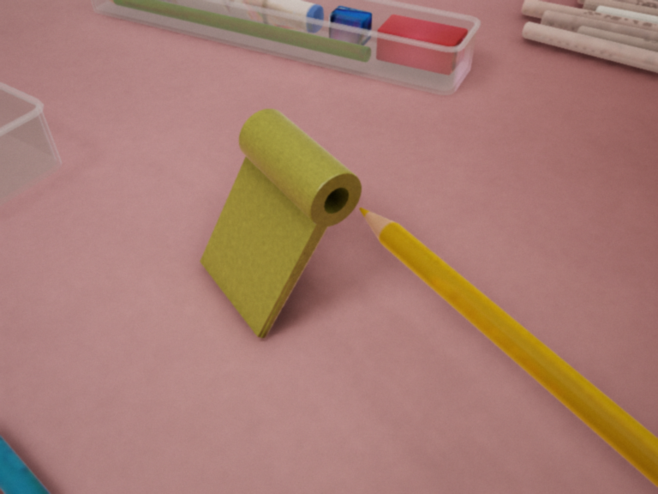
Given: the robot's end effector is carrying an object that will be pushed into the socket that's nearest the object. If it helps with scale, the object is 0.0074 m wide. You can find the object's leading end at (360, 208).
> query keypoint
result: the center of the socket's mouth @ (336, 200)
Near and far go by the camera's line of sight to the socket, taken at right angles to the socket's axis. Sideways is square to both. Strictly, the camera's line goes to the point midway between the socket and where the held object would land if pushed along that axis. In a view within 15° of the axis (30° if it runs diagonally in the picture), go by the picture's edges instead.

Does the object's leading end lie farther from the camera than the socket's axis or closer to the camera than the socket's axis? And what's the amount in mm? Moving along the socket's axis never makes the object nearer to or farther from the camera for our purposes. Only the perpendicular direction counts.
10 mm farther
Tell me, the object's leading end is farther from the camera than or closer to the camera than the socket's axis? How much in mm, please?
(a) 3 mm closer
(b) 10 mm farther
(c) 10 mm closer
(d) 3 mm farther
b
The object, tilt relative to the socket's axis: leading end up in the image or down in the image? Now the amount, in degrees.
1° down
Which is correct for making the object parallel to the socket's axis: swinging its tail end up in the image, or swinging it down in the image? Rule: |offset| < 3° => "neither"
neither
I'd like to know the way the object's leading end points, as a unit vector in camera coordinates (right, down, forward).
[-0.58, -0.56, 0.59]
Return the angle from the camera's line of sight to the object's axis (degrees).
53
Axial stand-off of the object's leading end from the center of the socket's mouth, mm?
0 mm
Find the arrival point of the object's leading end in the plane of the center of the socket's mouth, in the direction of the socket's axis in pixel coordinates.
(359, 207)
